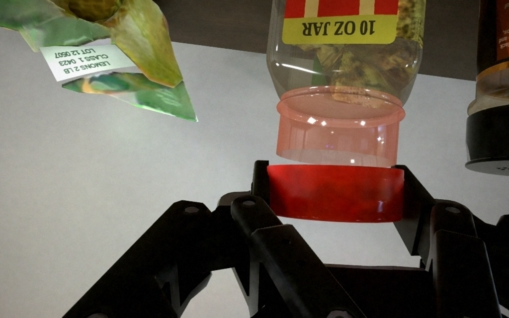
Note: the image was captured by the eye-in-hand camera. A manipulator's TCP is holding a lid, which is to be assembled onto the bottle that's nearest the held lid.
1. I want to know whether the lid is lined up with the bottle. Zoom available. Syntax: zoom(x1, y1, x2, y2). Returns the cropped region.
zoom(170, 0, 450, 280)
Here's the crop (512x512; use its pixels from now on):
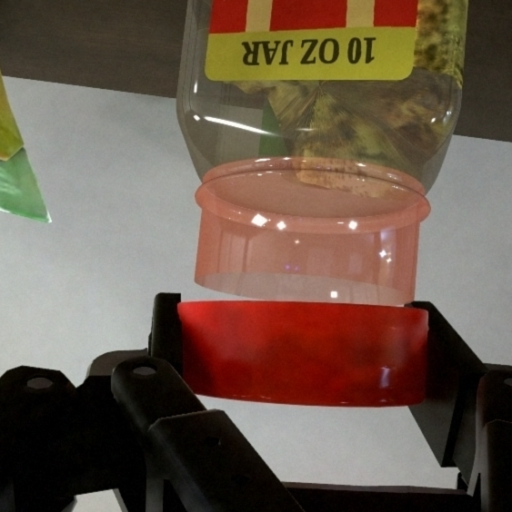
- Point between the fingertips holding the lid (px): (285, 329)
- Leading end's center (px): (298, 307)
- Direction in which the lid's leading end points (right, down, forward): [0.04, -1.00, 0.06]
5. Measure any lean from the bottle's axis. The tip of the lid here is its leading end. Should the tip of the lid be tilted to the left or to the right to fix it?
The tip should be tilted to the right.
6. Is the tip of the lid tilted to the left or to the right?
The tip is tilted to the left.
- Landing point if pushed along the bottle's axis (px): (306, 214)
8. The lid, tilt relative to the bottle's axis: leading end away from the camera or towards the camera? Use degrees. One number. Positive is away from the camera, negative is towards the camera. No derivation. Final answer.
-4
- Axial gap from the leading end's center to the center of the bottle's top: 22 mm
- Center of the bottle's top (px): (307, 211)
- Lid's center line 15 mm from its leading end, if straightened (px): (292, 373)
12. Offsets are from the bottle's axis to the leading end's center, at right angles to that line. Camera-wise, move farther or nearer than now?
Nearer
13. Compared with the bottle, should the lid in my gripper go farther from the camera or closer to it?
It should go closer to the camera.
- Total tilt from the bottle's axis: 5°
